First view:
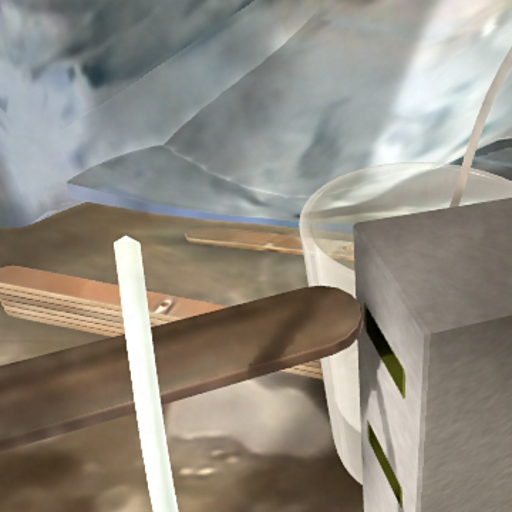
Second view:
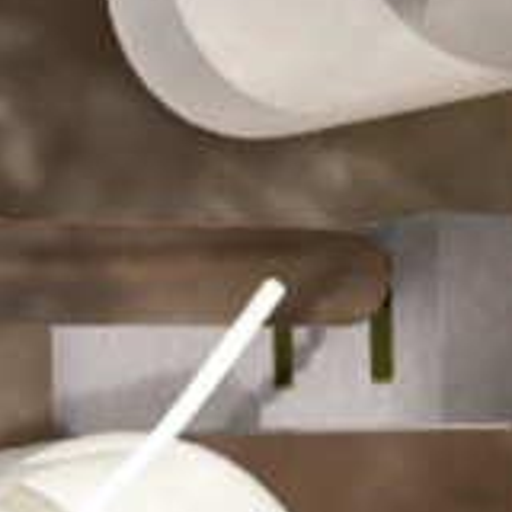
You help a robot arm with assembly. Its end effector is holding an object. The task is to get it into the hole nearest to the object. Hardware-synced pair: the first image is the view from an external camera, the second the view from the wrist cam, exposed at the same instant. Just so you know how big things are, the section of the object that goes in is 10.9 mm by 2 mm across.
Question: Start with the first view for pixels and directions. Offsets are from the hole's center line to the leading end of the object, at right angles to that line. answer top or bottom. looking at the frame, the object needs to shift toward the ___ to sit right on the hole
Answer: bottom
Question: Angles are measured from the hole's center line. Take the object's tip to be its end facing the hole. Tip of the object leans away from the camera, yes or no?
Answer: No
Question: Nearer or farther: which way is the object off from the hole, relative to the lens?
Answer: Farther
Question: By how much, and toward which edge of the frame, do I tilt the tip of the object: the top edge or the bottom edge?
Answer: 3.3° toward the bottom edge
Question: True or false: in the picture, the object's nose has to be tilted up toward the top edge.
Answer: False
